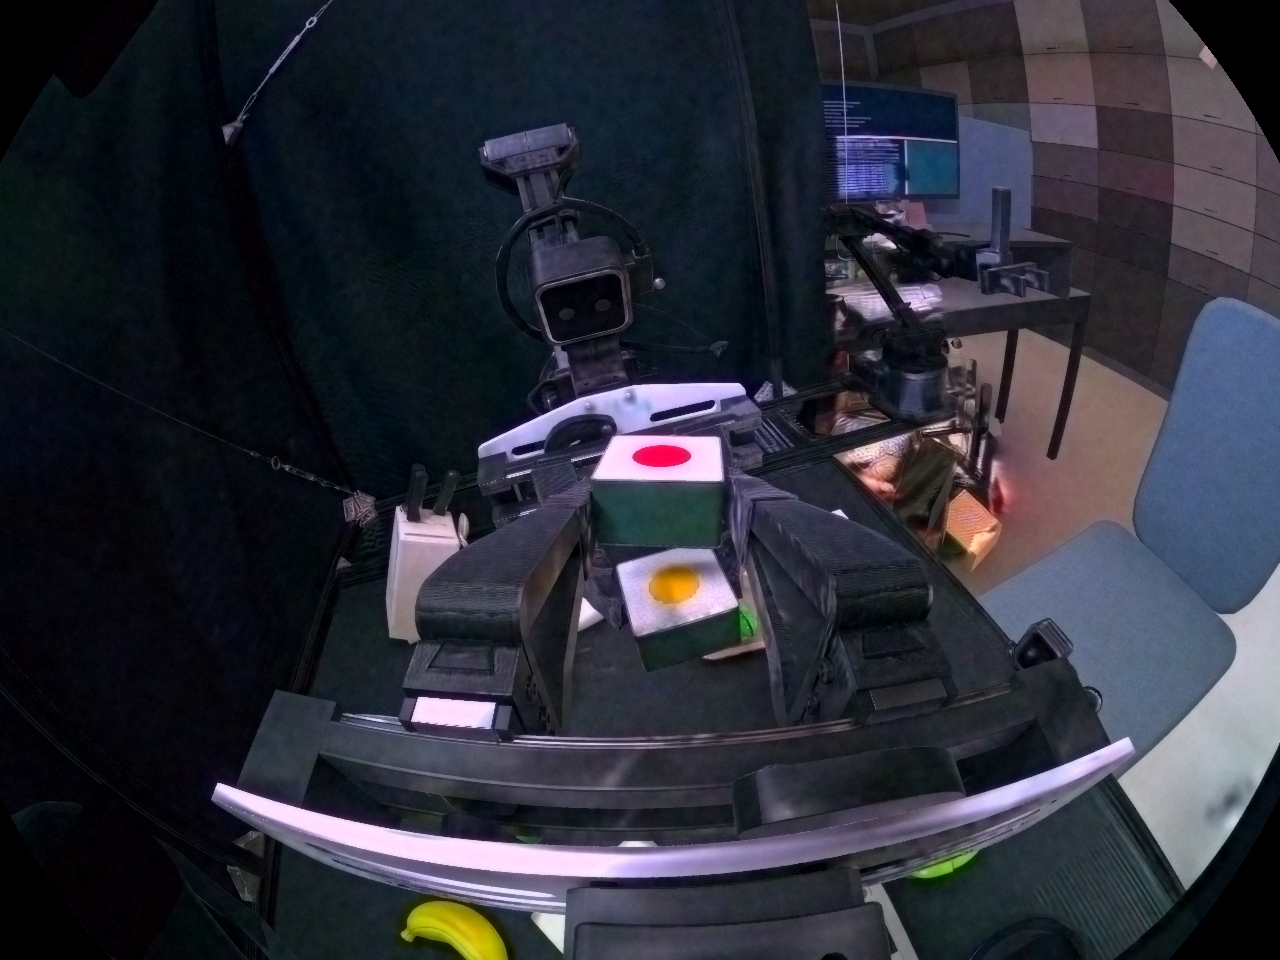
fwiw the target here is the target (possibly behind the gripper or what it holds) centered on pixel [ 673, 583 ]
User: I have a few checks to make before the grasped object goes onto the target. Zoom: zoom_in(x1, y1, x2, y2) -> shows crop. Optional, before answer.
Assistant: zoom_in(510, 410, 830, 730)
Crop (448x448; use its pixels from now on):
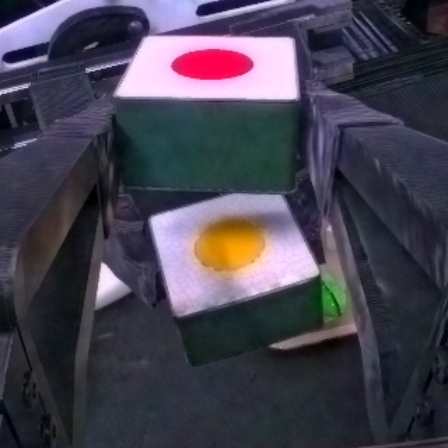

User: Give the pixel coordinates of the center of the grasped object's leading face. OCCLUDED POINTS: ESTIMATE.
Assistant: [213, 150]

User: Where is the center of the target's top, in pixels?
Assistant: [229, 243]

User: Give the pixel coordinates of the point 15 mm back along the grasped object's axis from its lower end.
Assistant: [212, 91]

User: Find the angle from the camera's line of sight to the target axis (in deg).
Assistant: 44 deg

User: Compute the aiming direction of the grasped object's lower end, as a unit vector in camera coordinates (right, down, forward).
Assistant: [0.03, 0.91, 0.41]

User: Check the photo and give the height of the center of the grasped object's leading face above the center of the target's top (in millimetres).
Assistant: 28 mm

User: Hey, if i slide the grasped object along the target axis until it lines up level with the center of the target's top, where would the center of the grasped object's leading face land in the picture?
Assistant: [229, 233]

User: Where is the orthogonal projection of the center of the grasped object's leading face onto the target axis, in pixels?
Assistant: [213, 160]

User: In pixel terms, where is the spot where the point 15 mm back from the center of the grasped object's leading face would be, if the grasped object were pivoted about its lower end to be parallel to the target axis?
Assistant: [204, 98]

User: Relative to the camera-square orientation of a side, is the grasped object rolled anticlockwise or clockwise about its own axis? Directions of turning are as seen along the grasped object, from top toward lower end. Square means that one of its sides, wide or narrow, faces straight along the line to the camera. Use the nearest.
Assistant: clockwise

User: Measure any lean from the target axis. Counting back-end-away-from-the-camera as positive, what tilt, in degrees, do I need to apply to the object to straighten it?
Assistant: -10 degrees

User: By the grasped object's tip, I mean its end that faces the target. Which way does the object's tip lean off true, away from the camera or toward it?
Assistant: Toward

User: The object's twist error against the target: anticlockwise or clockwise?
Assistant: The twist error is clockwise.

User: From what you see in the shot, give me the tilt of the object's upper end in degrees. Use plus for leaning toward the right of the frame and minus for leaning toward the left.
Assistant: 9°

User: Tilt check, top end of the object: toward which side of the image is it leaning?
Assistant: Right

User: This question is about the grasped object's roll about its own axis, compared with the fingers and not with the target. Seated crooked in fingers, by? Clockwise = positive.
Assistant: +6°

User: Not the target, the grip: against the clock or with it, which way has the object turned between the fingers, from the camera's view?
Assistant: with

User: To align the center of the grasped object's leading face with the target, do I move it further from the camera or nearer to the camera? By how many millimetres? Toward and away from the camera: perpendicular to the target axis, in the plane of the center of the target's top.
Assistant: nearer, 4 mm

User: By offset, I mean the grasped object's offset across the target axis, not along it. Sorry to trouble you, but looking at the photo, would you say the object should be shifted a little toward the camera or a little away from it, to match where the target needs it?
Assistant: toward

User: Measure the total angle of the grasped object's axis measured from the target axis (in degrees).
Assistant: 13 deg
